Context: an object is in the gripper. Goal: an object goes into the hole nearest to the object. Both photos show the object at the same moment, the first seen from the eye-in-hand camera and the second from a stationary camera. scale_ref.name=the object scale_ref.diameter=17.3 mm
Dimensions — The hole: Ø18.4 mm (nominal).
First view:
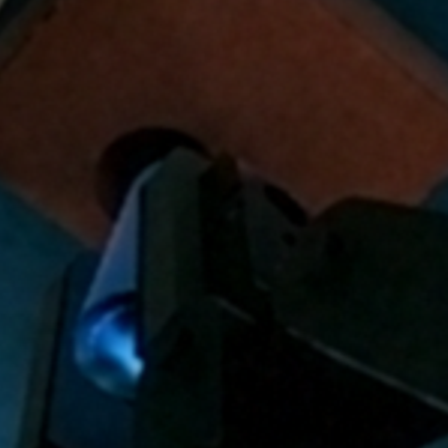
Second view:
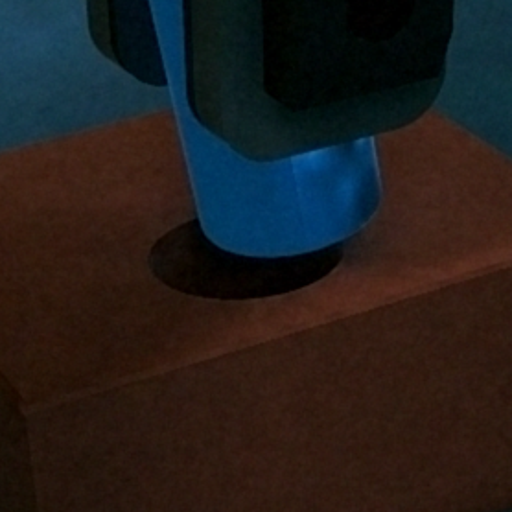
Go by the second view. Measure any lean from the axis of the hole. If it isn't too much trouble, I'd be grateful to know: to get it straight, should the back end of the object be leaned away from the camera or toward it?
Away
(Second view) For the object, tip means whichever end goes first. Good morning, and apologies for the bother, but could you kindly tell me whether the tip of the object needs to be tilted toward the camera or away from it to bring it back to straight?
Toward
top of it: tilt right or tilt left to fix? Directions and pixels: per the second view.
right
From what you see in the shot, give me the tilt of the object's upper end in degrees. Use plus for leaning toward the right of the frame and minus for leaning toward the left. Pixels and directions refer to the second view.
-7°
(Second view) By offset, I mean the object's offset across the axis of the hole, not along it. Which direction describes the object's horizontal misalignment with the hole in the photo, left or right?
Right
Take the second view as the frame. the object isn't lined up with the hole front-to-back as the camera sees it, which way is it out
back, away from the camera
